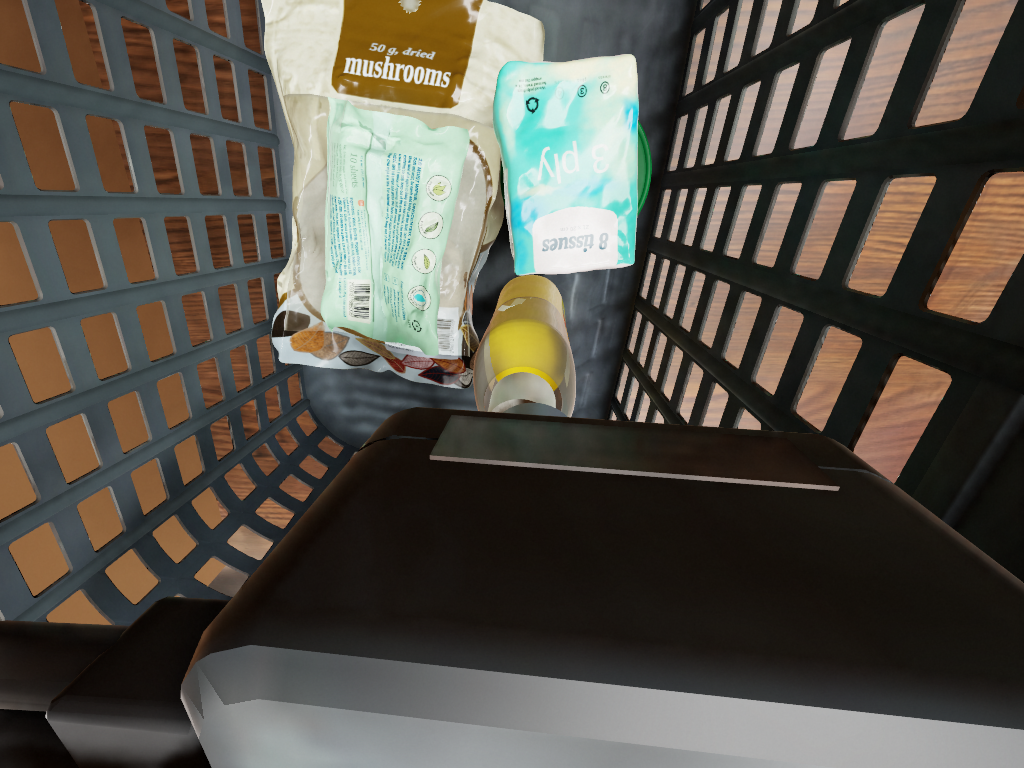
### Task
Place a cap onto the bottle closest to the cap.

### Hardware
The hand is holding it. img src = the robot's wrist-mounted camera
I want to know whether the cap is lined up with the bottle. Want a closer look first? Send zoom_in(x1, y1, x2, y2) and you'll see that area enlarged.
zoom_in(430, 360, 610, 540)
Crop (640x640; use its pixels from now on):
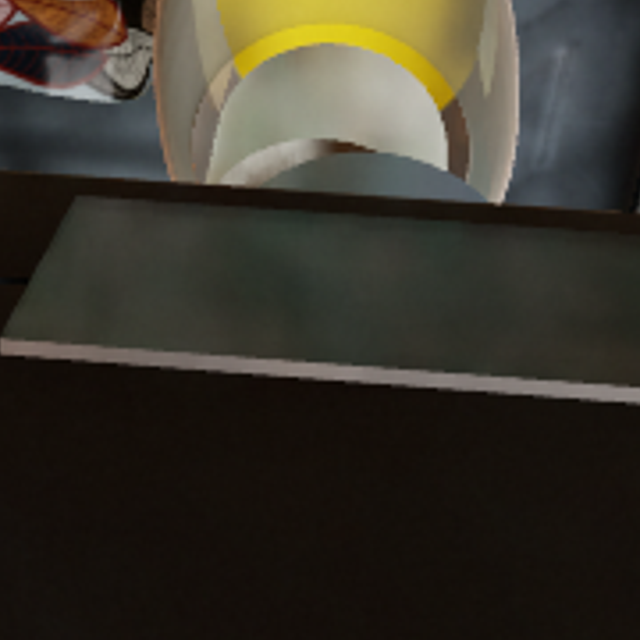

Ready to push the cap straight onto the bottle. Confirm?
Not yet. Move the cap 5.0 mm left and 2.0 mm to the near side. Then push it straight on.

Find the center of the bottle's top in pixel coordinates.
(319, 257)

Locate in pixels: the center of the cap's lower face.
(366, 294)

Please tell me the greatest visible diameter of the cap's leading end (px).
319 px

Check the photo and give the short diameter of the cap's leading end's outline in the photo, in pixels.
272 px

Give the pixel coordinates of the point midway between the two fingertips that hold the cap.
(367, 279)

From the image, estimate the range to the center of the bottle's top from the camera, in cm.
15.4 cm

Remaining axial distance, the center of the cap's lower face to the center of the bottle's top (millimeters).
3.2 mm

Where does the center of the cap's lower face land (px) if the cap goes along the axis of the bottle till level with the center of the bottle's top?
(366, 278)

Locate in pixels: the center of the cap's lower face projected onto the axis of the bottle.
(318, 273)
